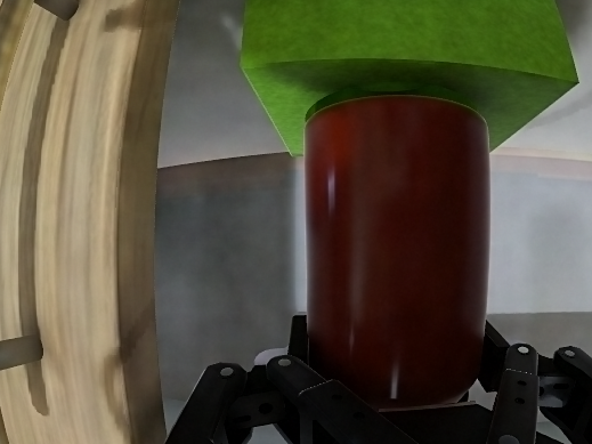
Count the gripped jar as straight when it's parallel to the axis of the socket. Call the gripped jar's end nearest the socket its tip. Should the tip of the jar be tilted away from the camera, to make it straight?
Yes
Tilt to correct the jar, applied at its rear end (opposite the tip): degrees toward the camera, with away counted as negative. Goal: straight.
6.7°
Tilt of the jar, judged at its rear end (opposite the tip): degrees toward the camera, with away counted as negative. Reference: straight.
-6.7°
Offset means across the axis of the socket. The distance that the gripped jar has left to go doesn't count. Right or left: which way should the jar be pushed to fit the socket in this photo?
It should be pushed to the left.
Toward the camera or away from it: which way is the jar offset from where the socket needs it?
Toward
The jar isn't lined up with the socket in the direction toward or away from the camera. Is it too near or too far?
Too near
